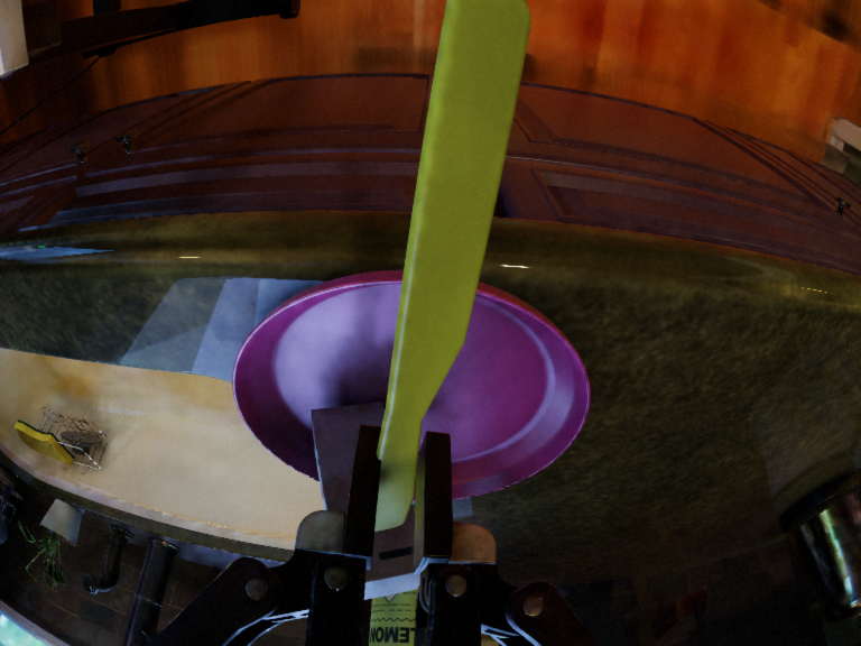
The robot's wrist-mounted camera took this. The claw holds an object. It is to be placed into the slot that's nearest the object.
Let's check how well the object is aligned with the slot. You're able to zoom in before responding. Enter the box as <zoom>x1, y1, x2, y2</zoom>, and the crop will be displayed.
<zoom>310, 450, 440, 580</zoom>
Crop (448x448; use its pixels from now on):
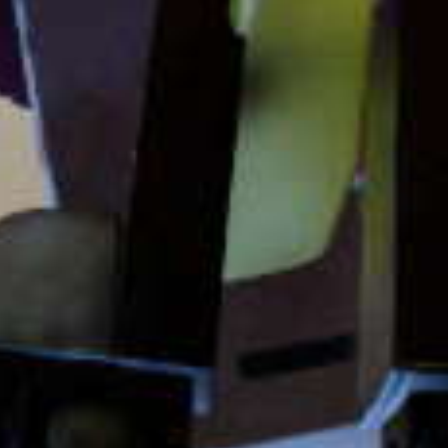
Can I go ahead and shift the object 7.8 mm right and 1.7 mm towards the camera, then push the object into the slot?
Yes. It's already straight, so go ahead.
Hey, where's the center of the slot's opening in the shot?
[302, 356]
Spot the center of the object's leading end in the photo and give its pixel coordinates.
[262, 264]
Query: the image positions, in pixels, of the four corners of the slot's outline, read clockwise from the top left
[235, 355], [360, 330], [368, 356], [242, 381]
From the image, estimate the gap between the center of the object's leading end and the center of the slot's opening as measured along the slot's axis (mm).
25.2 mm
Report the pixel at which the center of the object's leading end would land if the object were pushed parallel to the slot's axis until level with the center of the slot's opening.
[247, 327]
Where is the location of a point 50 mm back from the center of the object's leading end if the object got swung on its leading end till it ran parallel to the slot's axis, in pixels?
[309, 68]
